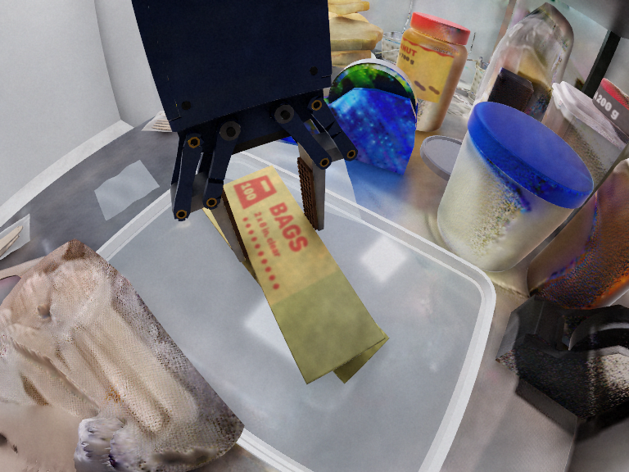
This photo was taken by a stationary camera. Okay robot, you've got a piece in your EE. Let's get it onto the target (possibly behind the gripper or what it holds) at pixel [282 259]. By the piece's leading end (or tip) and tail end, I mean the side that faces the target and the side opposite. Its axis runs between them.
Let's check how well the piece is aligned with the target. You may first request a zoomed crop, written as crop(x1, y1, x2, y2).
crop(110, 140, 440, 470)
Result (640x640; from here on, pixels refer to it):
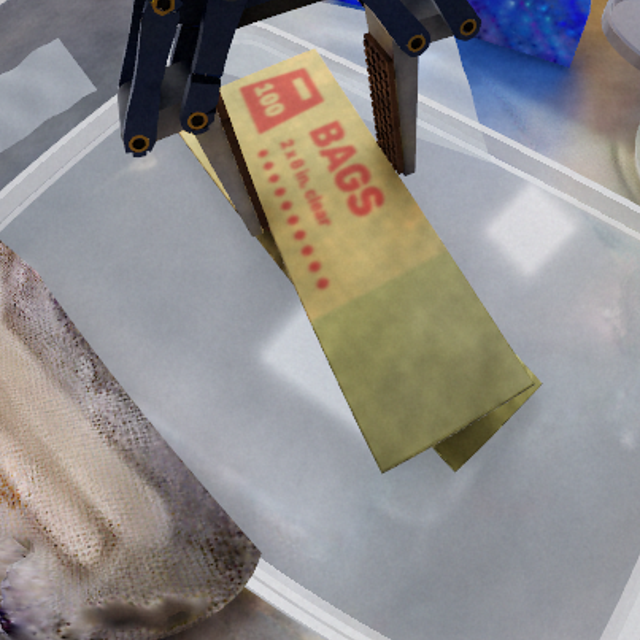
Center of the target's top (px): [335, 231]
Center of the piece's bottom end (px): [337, 204]
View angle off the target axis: 34°
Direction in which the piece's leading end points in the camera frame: [0.07, 0.66, 0.75]
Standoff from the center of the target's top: 14.1 mm
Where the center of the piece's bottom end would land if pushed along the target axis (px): [336, 226]
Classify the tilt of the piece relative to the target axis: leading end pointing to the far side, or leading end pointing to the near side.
Near side
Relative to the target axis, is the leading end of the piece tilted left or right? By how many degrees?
Right, 9°
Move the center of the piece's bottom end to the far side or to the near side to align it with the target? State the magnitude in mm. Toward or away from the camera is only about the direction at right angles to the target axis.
Near side, 2.6 mm
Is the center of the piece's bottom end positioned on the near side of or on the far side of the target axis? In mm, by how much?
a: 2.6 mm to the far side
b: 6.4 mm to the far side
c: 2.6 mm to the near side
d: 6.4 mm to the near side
a
